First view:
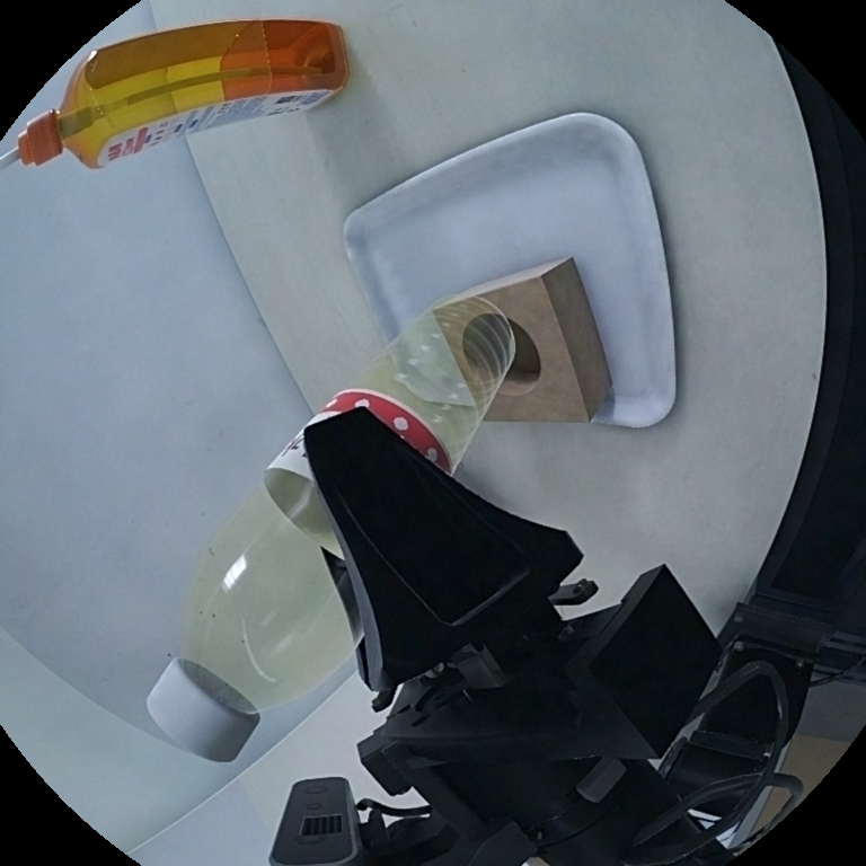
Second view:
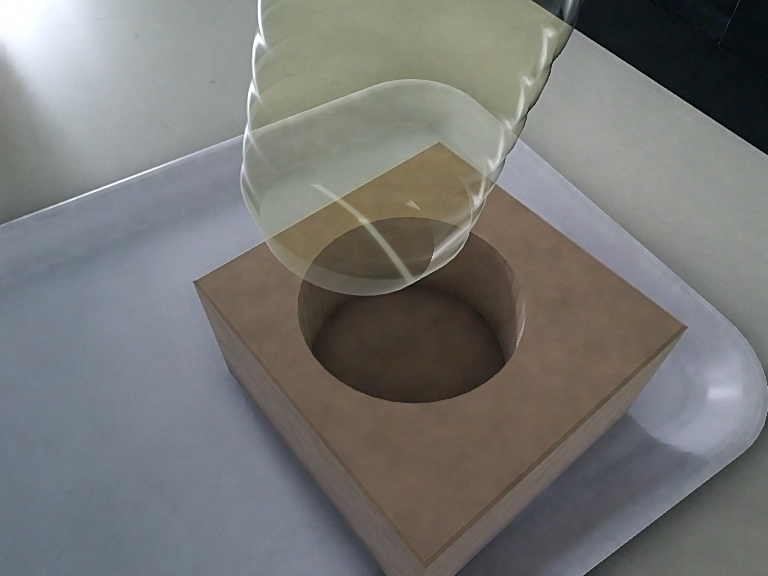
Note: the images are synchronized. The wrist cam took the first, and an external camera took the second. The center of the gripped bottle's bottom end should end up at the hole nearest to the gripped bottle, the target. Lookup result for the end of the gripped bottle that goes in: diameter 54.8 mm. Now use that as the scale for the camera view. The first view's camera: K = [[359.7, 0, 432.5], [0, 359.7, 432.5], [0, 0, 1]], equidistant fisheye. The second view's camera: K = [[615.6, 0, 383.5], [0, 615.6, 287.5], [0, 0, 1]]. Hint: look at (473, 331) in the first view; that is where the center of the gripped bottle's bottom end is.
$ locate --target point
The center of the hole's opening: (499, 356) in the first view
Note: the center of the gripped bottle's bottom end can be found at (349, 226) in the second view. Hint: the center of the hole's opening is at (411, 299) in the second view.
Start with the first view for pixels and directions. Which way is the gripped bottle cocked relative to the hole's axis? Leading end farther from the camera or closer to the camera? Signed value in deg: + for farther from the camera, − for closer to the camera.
10

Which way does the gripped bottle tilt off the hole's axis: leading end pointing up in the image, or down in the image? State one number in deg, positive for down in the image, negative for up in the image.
-11
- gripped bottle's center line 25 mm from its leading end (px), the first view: (457, 352)
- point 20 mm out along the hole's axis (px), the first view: (481, 371)
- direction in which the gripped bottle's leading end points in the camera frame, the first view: [0.42, -0.65, 0.63]
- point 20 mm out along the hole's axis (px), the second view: (414, 246)
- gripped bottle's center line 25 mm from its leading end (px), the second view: (373, 145)
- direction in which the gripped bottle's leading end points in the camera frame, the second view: [-0.25, 0.63, 0.74]
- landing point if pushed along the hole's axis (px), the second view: (351, 251)
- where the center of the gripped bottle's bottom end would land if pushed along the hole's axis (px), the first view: (483, 324)

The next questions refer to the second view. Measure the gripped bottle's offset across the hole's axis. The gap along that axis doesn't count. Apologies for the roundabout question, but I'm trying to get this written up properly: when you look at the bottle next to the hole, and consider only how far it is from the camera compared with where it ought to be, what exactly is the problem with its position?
It's too far from the camera

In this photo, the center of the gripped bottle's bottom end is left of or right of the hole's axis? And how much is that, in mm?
15.1 mm left

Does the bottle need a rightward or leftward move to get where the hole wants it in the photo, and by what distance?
Rightward, 15.1 mm

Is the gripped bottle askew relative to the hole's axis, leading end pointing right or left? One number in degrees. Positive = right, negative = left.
-14

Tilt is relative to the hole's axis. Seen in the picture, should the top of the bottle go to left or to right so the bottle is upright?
left
